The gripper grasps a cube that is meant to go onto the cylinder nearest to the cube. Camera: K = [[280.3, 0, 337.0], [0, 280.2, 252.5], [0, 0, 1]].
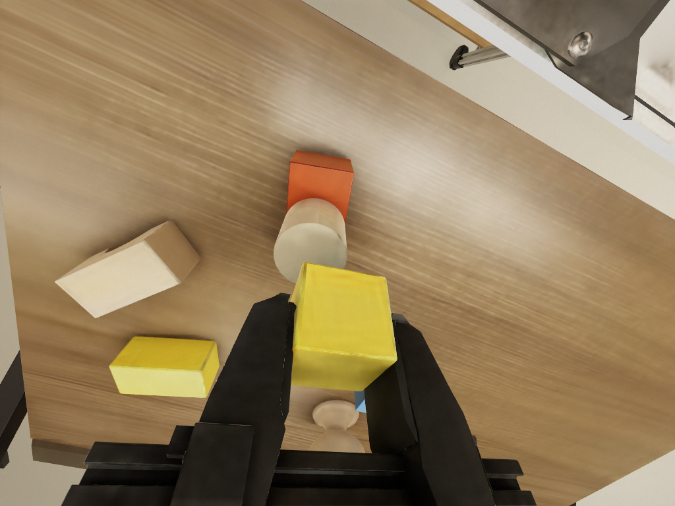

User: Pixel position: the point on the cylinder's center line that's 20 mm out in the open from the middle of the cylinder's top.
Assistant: (306, 286)
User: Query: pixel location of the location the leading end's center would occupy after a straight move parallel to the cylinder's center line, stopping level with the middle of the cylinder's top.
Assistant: (333, 271)
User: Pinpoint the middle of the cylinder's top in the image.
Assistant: (310, 257)
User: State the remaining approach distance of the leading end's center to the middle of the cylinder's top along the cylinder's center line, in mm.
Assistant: 14 mm
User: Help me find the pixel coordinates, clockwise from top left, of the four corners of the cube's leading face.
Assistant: (303, 260), (387, 276), (358, 317), (288, 306)
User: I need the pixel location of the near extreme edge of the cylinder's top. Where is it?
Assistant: (311, 222)
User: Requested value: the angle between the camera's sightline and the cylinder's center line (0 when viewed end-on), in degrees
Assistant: 30°
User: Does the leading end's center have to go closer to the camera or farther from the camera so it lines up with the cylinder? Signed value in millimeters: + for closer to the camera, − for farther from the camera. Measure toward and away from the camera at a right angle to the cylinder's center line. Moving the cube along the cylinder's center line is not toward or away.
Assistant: 6
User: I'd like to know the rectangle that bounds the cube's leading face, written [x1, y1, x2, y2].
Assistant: [288, 260, 387, 317]
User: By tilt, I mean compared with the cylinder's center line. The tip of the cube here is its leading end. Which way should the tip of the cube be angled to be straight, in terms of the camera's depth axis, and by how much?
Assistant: Away from the camera, 18°
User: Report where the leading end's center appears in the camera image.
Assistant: (334, 292)
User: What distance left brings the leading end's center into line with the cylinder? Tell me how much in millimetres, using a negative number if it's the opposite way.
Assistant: 10
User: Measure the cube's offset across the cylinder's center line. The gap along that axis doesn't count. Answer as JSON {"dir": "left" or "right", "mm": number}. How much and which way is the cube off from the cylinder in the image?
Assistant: {"dir": "right", "mm": 10}
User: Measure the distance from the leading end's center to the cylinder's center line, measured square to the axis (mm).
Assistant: 12 mm
